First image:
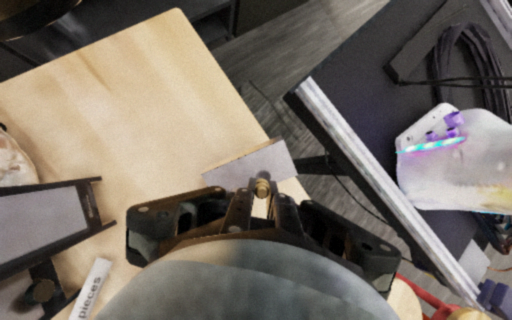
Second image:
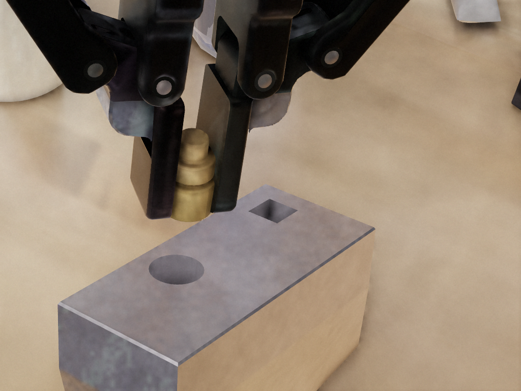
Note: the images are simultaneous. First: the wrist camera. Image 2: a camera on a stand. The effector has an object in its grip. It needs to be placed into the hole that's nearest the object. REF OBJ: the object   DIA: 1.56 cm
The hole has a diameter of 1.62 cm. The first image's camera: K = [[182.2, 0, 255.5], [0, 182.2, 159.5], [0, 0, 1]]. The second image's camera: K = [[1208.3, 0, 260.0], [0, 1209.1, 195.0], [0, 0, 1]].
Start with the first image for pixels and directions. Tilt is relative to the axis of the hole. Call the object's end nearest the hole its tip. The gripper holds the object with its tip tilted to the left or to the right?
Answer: The tip is tilted to the left.
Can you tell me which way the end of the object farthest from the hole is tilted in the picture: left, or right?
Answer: Right
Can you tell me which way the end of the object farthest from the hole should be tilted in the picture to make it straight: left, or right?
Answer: Left
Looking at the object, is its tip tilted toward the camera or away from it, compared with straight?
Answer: away
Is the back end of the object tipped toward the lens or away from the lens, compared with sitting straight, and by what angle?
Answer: Toward the lens, 11.9°
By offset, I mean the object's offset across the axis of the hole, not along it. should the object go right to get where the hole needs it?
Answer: yes
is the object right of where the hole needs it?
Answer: no
